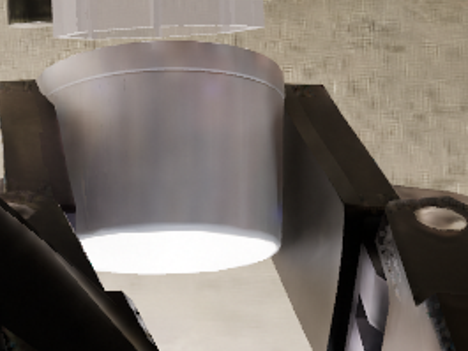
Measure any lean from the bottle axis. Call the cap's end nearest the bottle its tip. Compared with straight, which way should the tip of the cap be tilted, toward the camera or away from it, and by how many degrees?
Toward the camera, 18°
